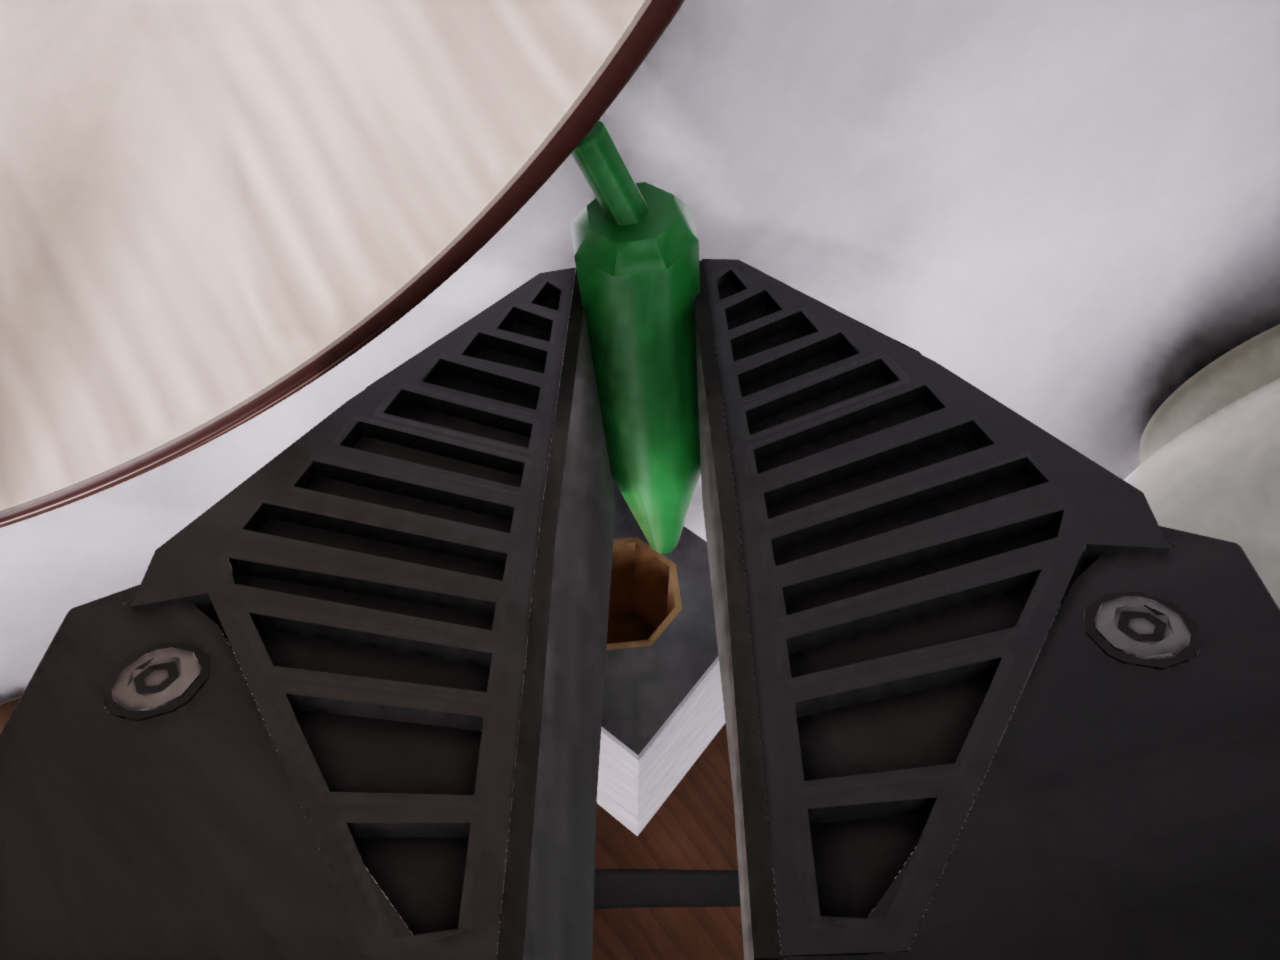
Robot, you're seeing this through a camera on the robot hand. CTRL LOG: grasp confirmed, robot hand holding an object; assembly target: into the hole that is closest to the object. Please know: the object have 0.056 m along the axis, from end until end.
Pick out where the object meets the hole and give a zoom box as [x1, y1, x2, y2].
[510, 300, 870, 660]
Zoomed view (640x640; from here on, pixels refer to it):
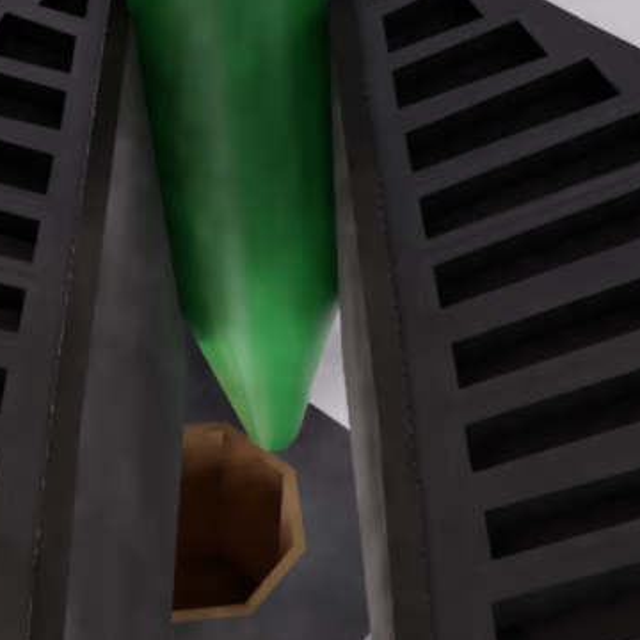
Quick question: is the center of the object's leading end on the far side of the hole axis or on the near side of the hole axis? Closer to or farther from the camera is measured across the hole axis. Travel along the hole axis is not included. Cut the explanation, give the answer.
Far side
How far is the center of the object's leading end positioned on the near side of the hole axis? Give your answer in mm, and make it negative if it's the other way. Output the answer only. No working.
-4.3
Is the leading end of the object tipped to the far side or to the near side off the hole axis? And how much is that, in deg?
6 degrees to the near side
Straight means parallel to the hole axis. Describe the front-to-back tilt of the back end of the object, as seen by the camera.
Leaning away from the camera
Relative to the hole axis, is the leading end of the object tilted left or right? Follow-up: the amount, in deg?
5 degrees right
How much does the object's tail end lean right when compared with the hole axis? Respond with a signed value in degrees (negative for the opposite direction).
-5
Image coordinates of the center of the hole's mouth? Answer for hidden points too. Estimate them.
(194, 519)
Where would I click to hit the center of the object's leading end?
(274, 434)
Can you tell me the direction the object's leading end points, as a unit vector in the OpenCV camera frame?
[0.07, 0.60, 0.80]
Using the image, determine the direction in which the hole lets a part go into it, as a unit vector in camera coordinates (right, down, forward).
[-0.01, 0.51, 0.86]
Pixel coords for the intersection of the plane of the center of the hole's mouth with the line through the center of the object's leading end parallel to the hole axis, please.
(272, 461)
